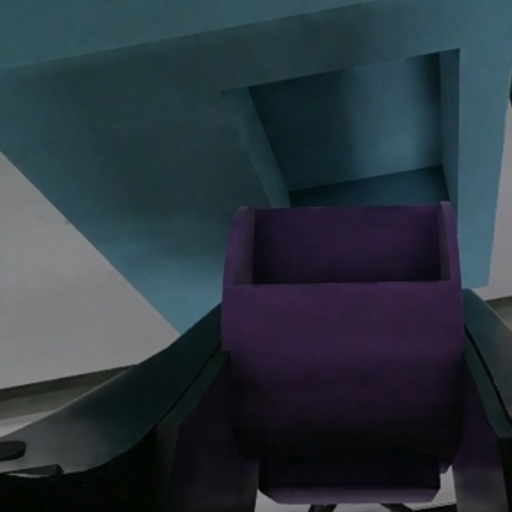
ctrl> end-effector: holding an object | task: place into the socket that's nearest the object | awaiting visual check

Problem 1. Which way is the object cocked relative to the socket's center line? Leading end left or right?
Right
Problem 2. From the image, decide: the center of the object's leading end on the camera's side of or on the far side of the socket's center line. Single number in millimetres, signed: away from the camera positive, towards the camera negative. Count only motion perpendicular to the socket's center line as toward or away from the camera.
-0.5
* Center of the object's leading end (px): (349, 241)
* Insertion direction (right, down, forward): [-0.14, -0.89, 0.44]
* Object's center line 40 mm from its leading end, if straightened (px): (384, 473)
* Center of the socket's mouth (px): (361, 176)
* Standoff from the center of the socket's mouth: 12.8 mm
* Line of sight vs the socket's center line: 61 deg
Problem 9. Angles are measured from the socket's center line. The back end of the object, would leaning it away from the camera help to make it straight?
No
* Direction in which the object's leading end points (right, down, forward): [-0.01, -0.92, 0.40]
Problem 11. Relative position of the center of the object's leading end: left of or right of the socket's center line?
Left
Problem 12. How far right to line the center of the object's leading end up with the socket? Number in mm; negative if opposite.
+4.0
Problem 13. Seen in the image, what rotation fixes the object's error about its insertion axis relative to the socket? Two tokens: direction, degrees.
anticlockwise 4
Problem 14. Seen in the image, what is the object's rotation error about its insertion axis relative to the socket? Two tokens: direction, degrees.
clockwise 4
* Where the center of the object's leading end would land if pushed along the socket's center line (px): (339, 178)
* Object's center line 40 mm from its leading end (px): (351, 477)
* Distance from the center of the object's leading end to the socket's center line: 4.0 mm
